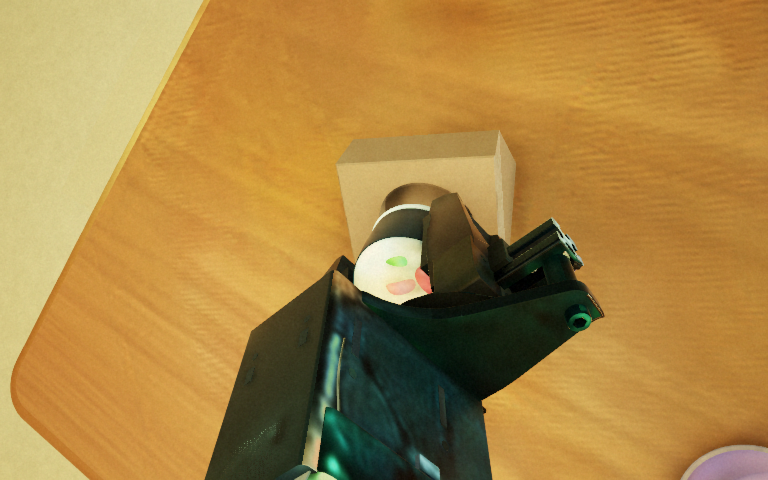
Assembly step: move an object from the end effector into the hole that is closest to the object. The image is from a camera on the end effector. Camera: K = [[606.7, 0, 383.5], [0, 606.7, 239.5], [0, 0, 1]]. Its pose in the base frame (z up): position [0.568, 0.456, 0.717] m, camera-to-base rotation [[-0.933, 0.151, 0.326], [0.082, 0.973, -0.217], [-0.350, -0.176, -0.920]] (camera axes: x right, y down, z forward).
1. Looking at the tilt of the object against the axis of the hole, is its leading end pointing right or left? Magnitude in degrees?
Left, 1 deg

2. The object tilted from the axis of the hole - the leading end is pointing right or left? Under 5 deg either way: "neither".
neither
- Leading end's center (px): (419, 248)

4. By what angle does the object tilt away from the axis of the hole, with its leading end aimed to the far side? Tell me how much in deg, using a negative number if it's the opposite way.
5

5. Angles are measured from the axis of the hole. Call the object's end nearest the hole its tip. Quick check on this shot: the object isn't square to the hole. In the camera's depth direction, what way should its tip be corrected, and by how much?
Toward the camera, 5°
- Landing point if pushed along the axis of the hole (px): (426, 228)

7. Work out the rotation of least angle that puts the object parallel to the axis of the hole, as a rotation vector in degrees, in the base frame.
[-4, 3, -2]

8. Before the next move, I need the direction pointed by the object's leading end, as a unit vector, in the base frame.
[0.07, -0.59, -0.81]
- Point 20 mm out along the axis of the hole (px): (416, 256)
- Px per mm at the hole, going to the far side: 2.4
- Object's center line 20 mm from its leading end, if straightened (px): (408, 280)

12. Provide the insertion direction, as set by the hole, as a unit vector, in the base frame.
[0.00, -0.64, -0.76]
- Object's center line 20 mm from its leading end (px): (411, 276)
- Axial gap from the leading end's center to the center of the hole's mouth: 14.2 mm
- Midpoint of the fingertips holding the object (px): (410, 253)
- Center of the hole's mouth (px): (426, 227)

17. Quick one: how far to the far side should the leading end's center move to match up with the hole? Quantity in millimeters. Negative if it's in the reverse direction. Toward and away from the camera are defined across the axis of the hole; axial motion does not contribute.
-0.2
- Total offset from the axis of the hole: 0.3 mm
